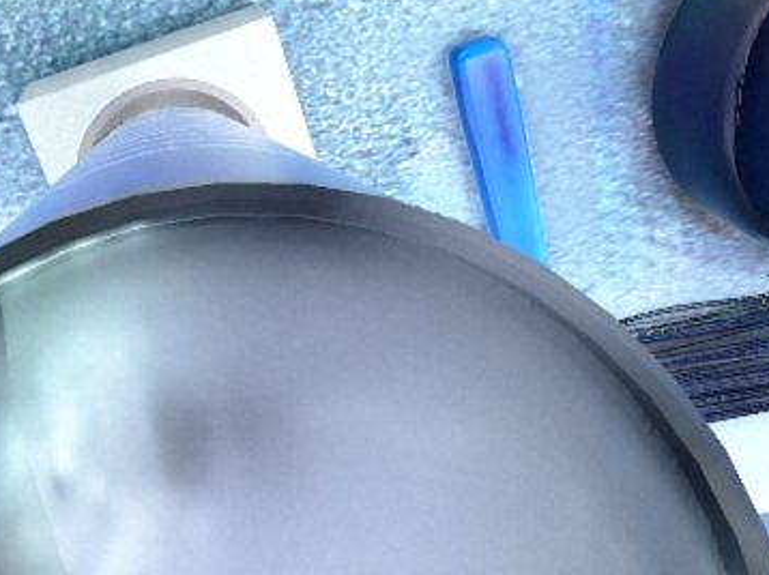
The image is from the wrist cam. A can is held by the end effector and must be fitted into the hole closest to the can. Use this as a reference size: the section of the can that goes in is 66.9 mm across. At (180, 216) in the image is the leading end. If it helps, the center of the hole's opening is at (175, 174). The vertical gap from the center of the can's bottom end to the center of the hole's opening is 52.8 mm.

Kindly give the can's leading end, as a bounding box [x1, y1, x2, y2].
[69, 105, 290, 327]
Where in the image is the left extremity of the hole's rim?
(87, 185)
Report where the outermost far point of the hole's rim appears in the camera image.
(186, 254)
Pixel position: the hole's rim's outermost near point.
(164, 89)
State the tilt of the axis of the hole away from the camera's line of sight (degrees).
23°
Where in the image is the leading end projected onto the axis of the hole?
(184, 240)
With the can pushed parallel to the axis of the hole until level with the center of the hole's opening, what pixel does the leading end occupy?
(172, 154)
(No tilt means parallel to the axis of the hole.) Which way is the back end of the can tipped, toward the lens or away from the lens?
Toward the lens
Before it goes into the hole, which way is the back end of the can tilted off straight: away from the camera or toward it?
The back end is tilted 15° toward the camera.
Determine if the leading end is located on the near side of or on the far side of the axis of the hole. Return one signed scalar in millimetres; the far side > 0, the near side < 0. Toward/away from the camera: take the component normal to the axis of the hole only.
-8
